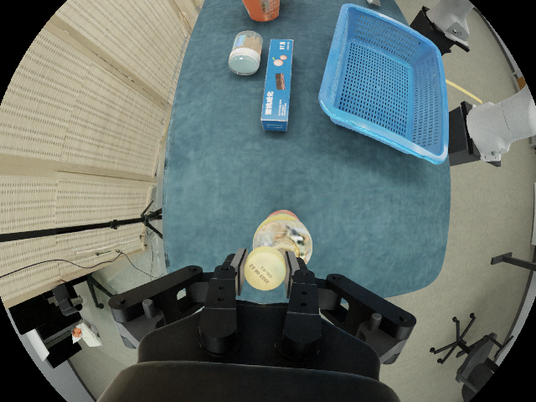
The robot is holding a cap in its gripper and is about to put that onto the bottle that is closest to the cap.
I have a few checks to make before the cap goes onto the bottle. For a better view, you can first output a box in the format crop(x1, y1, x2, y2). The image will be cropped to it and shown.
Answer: crop(200, 210, 310, 320)
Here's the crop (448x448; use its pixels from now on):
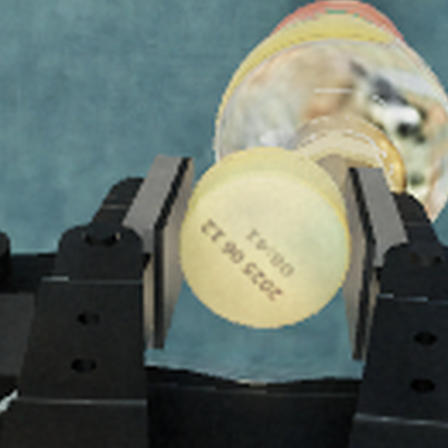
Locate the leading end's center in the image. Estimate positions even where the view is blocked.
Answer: (266, 223)
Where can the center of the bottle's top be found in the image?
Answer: (336, 203)
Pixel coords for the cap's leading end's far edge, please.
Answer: (256, 294)
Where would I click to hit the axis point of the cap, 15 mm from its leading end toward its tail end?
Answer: (264, 250)
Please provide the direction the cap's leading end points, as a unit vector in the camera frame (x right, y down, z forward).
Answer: [0.01, 0.00, 1.00]
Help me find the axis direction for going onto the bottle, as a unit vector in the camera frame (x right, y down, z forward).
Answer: [0.08, 0.00, 1.00]
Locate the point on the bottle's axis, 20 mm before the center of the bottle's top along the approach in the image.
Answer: (336, 235)
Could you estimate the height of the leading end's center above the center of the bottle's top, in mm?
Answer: 15.9 mm
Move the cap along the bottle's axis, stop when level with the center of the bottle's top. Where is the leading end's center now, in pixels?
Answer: (273, 199)
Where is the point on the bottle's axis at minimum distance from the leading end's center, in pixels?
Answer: (336, 228)
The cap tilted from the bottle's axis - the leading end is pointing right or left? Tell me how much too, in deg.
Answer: Left, 4 deg
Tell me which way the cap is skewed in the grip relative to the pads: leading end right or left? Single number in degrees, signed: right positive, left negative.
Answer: 0
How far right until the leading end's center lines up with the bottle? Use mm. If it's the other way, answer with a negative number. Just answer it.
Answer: 13.4
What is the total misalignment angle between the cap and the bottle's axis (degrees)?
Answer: 4 deg
